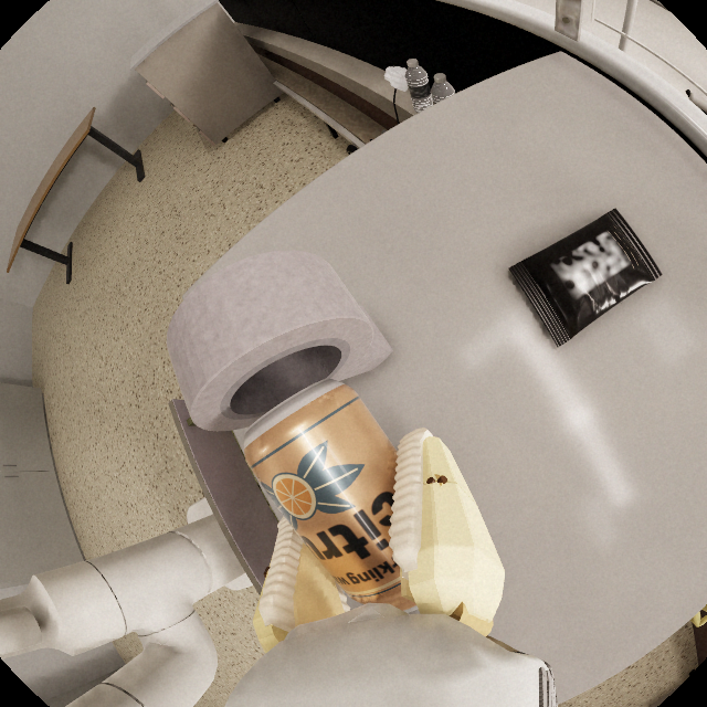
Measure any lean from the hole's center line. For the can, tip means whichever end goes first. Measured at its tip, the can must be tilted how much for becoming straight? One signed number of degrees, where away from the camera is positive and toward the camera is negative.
+9°

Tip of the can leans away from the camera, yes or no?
No

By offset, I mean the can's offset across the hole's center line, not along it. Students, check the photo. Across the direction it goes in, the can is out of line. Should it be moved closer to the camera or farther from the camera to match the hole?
Farther

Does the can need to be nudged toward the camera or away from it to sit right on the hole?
Away from it

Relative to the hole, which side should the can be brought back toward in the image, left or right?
Right

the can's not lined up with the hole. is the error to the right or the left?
to the left

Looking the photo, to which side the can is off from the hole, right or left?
Left

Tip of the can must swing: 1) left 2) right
2

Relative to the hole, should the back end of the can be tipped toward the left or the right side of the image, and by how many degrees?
Toward the left side, 5 degrees
